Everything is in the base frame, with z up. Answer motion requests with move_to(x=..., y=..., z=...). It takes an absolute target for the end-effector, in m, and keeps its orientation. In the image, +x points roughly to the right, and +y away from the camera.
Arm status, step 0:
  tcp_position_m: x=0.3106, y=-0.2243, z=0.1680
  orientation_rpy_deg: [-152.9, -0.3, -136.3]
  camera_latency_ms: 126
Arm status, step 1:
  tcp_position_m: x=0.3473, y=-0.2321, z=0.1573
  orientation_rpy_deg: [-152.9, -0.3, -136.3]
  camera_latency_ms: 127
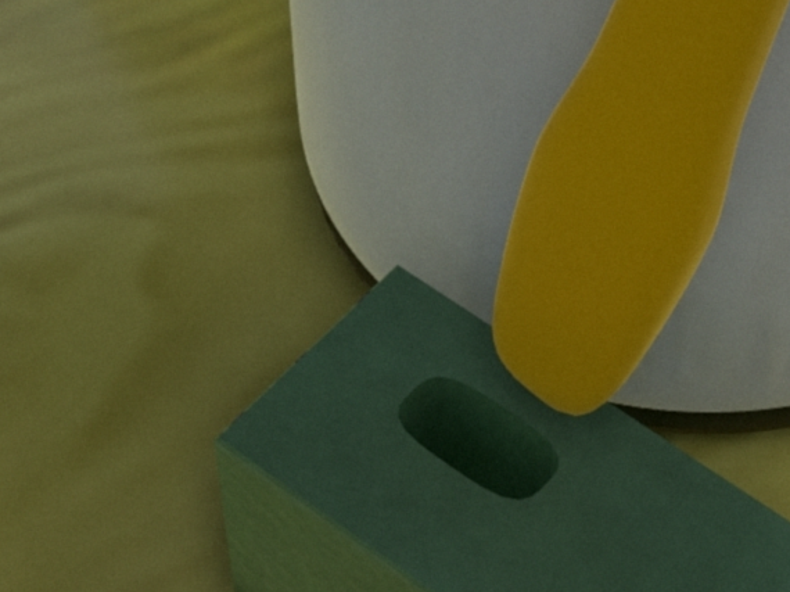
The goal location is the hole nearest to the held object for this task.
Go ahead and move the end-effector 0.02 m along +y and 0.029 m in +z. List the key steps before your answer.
Now at x=0.3473, y=-0.2321, z=0.1573
Move by x=0.0000, y=0.0200, z=0.0290
x: 0.3473 + 0.0000 = 0.3473
y: -0.2321 + 0.0200 = -0.2121
z: 0.1573 + 0.0290 = 0.1863
Answer: move_to(x=0.3473, y=-0.2121, z=0.1863)
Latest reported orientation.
[-152.9, -0.3, -136.3]
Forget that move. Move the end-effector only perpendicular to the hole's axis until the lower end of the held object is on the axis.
move_to(x=0.3387, y=-0.2345, z=0.1573)
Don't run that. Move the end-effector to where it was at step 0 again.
move_to(x=0.3106, y=-0.2243, z=0.1680)
